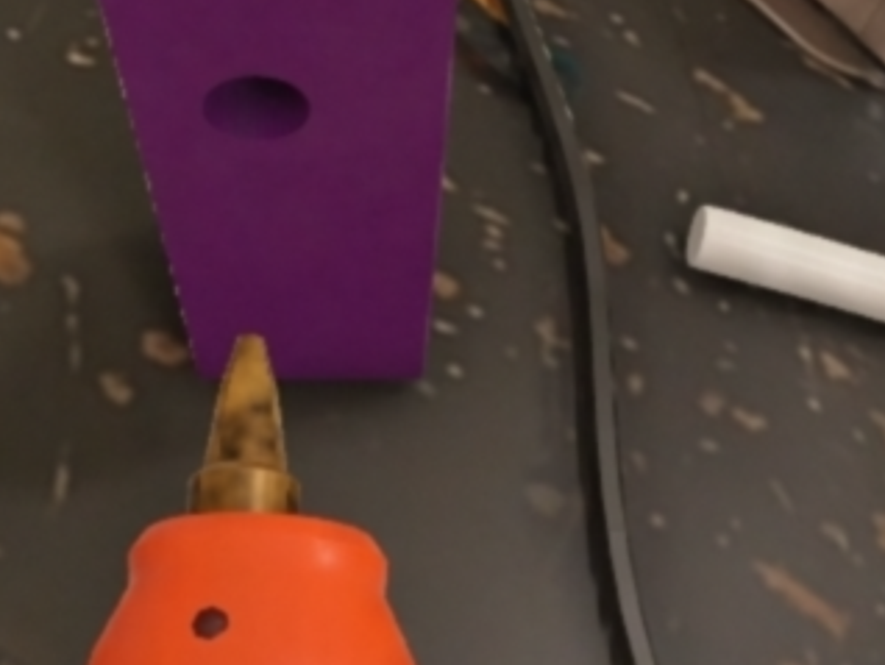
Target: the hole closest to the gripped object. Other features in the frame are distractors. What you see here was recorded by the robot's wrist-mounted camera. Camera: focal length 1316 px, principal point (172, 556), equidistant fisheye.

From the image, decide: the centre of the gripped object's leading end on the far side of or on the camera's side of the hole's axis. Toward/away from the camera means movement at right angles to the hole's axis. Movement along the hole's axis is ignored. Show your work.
Leading end at (250, 339), hole at (256, 109)
Gap along the axis ≈ 28.5 mm
Pushed straight in, it lands at (257, 94)
Its miss has a component of 14.3 px towards the camera
Scale that way ≈ 5.72 px/mm
Offset = 14.3 / 5.72 = 2.5 mm
Answer: camera's side

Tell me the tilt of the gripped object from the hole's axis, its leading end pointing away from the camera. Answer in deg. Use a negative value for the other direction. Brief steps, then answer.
If it were straight, the gripped object would be seen about 63° from end-on
It's seen about 68° from end-on
Its back end leans 68 - 63 = 5° away from the camera, so its leading end points towards the camera
Answer: -5
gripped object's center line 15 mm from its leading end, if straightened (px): (245, 491)
